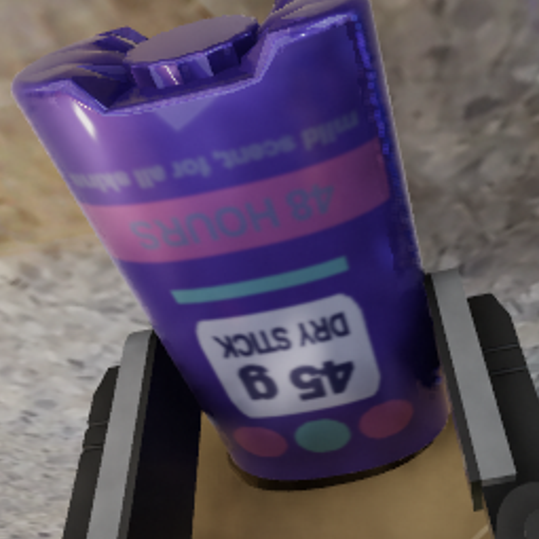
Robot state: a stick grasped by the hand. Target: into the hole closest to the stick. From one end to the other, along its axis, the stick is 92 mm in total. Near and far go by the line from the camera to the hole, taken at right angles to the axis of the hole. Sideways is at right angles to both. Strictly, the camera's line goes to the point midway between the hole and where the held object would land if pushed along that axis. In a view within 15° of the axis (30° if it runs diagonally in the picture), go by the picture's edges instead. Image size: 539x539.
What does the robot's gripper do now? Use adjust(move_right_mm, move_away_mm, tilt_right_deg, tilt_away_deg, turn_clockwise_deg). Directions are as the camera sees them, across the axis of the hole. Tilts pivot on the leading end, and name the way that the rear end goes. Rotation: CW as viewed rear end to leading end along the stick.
adjust(-1.7, 1.9, -4, -3, 0)

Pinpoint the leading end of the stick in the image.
[337, 417]

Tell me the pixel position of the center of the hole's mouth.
[332, 423]

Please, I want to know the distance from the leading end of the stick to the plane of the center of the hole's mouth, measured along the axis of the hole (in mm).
4.0

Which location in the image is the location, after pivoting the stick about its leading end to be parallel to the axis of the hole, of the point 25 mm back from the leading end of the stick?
[306, 356]

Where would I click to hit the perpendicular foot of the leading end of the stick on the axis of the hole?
[328, 415]

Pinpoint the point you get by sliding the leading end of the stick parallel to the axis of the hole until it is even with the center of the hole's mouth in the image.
[342, 426]

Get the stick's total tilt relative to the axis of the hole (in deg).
5.1
